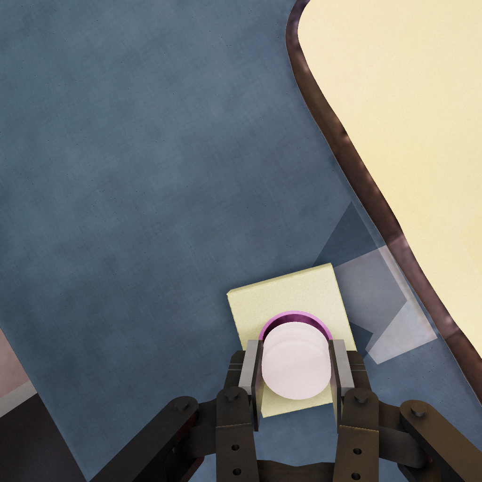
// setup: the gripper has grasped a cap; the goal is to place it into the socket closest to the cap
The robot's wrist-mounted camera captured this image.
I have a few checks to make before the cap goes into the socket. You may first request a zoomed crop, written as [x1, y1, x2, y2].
[240, 290, 360, 410]
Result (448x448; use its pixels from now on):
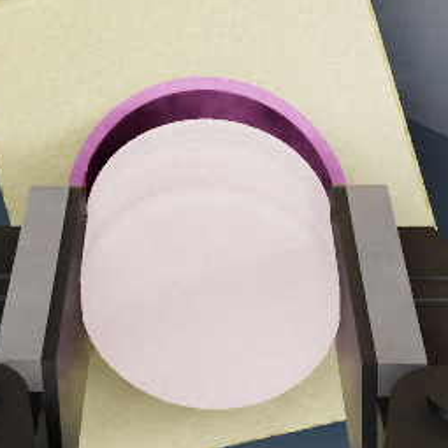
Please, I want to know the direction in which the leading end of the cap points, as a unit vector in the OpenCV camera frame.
[0.12, -0.33, 0.94]
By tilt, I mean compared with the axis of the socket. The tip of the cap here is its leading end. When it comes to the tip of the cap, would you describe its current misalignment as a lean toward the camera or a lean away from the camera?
Toward
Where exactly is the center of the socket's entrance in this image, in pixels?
(206, 216)
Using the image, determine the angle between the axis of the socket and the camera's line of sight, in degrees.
18°
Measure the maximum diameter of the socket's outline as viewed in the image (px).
262 px
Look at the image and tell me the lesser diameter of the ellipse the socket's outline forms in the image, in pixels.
249 px
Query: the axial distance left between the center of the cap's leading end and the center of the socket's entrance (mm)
4.8 mm
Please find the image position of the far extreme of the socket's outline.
(200, 342)
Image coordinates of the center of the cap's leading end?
(208, 226)
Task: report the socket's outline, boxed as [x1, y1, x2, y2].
[78, 89, 338, 343]
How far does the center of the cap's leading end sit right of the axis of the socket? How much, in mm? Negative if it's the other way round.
0.2
